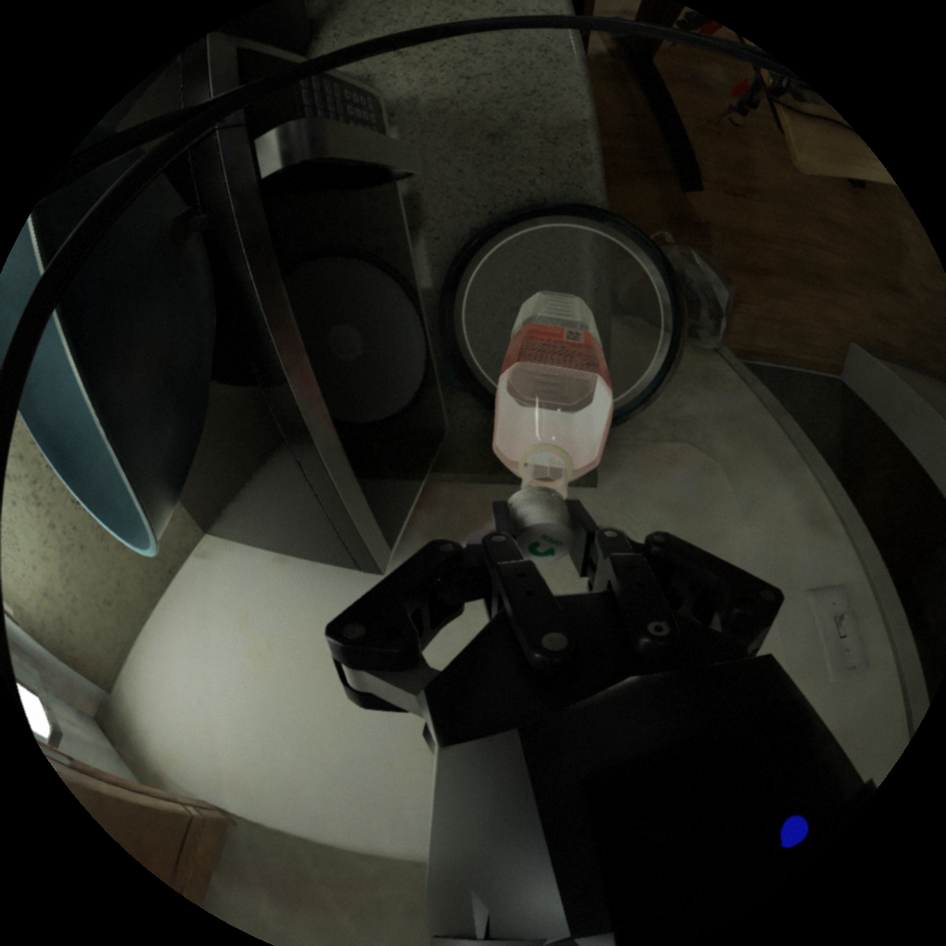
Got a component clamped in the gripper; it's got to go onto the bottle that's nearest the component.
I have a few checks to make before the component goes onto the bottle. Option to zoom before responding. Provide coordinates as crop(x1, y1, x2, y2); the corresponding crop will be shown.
crop(470, 420, 610, 560)
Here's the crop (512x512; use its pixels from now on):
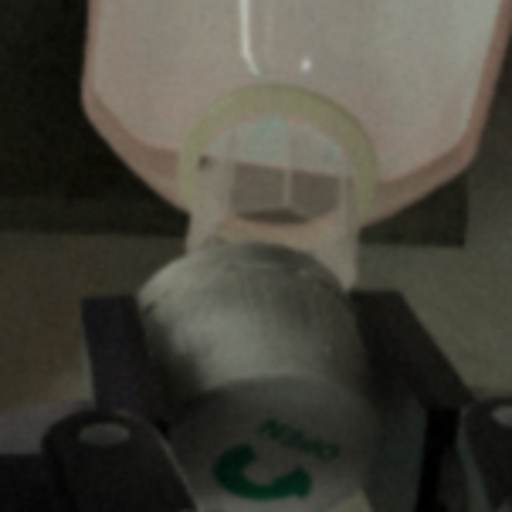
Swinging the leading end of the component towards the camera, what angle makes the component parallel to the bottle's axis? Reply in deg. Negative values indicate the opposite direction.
4
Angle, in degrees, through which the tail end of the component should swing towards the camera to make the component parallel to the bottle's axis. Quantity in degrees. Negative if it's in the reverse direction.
-4
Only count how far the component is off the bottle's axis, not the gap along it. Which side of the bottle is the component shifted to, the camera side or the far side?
The camera side, 4.9 mm.
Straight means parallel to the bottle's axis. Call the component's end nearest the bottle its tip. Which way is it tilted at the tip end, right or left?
left
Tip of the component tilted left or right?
Left
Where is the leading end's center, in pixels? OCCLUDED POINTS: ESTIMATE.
x=234, y=329
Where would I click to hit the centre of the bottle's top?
x=272, y=265
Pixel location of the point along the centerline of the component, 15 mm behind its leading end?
x=250, y=412
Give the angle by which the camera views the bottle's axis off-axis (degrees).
44°
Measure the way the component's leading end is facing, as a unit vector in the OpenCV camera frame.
[-0.01, -0.61, 0.79]
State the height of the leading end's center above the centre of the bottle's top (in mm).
18.2 mm
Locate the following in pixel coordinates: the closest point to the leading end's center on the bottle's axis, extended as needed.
x=262, y=357
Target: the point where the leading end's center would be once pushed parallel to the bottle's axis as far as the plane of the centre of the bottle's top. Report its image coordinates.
x=246, y=237
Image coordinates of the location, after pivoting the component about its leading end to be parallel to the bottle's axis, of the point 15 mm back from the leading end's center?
x=223, y=416
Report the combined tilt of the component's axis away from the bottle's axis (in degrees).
13°
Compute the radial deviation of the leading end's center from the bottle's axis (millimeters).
6.4 mm
